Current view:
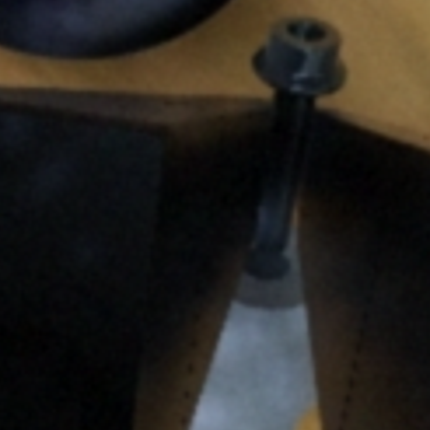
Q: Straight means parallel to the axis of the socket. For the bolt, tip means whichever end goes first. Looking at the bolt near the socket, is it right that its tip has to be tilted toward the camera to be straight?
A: Yes
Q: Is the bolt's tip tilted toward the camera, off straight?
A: No.
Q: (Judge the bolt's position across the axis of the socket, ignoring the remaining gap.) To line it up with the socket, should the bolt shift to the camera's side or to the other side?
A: the camera's side
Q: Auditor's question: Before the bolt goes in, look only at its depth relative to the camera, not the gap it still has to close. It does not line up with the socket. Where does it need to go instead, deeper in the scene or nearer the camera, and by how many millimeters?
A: Nearer the camera, 2 mm
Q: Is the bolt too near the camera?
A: No
